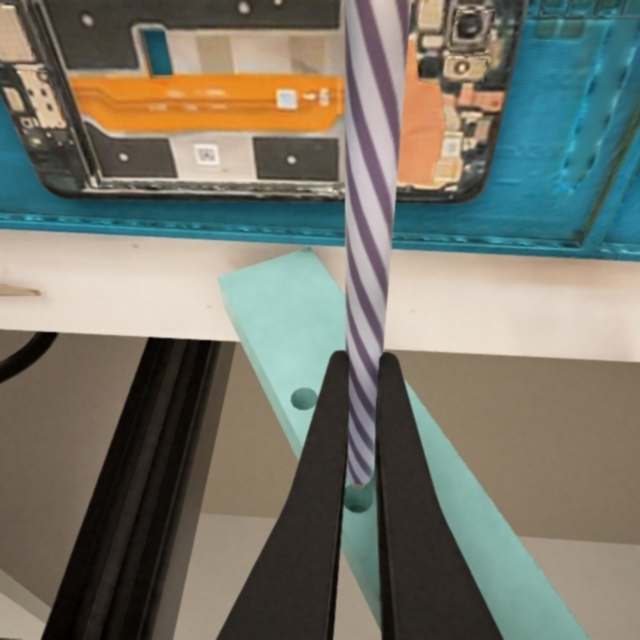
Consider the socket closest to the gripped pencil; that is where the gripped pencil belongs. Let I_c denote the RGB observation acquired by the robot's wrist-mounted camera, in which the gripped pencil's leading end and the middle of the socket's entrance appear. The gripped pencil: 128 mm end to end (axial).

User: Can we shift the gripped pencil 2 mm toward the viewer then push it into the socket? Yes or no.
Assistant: Yes. It's already straight, so go ahead.
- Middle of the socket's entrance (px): [357, 497]
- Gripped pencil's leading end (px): [358, 485]
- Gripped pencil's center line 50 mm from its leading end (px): [361, 383]
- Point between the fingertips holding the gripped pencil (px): [363, 360]
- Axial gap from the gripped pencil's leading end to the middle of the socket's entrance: 4 mm
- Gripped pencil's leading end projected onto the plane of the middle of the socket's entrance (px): [357, 491]
